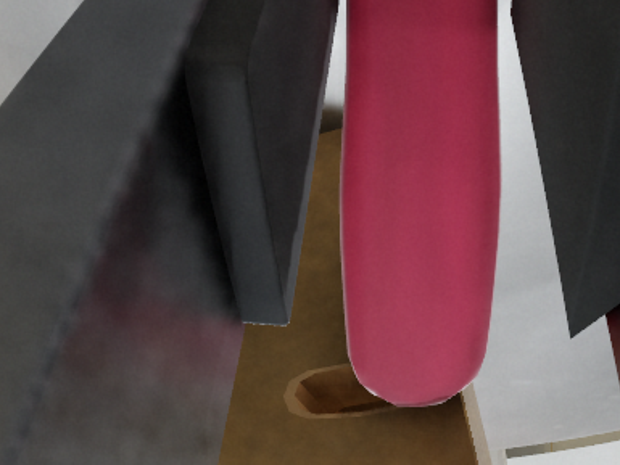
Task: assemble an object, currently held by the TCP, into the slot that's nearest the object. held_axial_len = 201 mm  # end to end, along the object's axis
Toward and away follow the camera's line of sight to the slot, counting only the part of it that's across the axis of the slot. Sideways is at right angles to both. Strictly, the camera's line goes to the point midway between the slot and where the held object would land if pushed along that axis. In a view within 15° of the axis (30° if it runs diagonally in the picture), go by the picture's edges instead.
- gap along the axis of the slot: 3.5 mm
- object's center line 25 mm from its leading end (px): (420, 302)
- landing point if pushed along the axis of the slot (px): (422, 403)
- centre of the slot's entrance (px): (357, 388)
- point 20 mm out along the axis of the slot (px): (318, 338)
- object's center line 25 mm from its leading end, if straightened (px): (373, 328)

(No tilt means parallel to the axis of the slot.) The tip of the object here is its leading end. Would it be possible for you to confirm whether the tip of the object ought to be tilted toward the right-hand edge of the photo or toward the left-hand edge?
It ought to be tilted toward the right-hand edge.

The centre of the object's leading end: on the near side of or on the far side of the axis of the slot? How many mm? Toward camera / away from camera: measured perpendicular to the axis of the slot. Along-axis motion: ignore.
9.0 mm to the near side

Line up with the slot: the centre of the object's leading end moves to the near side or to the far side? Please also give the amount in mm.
9.0 mm to the far side
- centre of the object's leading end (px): (417, 395)
